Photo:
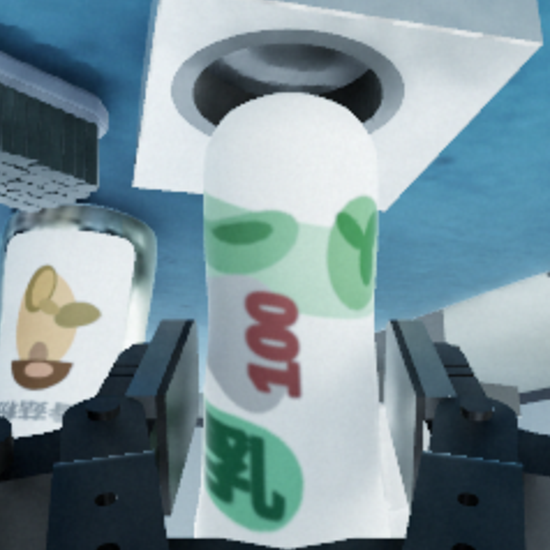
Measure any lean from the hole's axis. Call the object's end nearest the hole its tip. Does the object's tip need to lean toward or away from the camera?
It needs to lean away from the camera.
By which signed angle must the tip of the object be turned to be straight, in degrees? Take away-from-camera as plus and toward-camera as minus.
+7°
